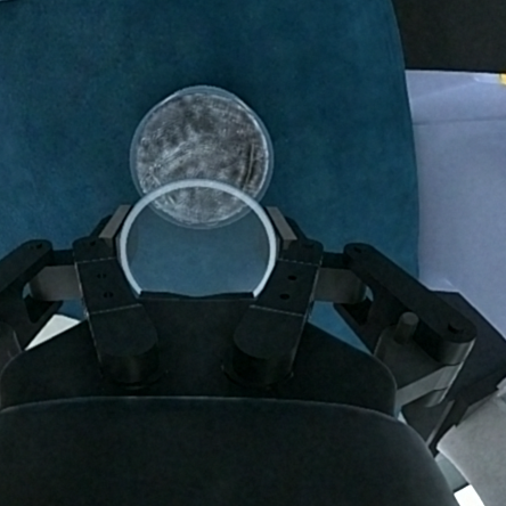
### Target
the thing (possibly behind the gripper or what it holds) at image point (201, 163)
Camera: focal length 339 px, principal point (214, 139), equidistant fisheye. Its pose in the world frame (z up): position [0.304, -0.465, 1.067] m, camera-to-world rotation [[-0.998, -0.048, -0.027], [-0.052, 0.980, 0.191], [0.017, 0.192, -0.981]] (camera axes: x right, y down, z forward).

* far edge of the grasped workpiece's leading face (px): (194, 309)

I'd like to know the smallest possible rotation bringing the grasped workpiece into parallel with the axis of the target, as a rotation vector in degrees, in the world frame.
[-5, 1, 0]
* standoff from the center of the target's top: 11 mm
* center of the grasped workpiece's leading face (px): (198, 248)

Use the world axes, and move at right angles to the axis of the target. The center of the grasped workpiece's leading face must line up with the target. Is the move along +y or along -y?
-y

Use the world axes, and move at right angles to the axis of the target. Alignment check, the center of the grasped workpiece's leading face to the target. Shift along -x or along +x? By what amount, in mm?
0 mm
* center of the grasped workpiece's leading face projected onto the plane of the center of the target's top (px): (198, 235)
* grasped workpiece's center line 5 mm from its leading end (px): (197, 253)
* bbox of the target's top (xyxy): [129, 90, 273, 229]

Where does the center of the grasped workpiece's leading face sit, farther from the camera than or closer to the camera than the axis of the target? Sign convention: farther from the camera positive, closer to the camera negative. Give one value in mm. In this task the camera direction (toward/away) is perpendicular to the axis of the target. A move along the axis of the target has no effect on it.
32

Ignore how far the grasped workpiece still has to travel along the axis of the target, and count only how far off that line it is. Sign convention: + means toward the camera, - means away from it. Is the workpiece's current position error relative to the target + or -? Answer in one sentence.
The error is -.

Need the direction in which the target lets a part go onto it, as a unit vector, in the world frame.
[0.00, 0.00, -1.00]
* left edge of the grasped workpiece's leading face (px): (123, 242)
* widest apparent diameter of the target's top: 145 px
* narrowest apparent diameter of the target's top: 139 px

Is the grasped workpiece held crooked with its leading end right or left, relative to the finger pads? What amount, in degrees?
0 degrees
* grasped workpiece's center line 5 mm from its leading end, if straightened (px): (197, 254)

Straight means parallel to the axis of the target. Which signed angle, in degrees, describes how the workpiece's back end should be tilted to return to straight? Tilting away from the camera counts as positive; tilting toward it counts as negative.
+5°
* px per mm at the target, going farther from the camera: 2.5

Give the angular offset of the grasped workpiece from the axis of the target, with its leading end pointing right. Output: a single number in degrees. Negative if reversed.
-1
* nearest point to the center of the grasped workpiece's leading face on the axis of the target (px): (200, 172)
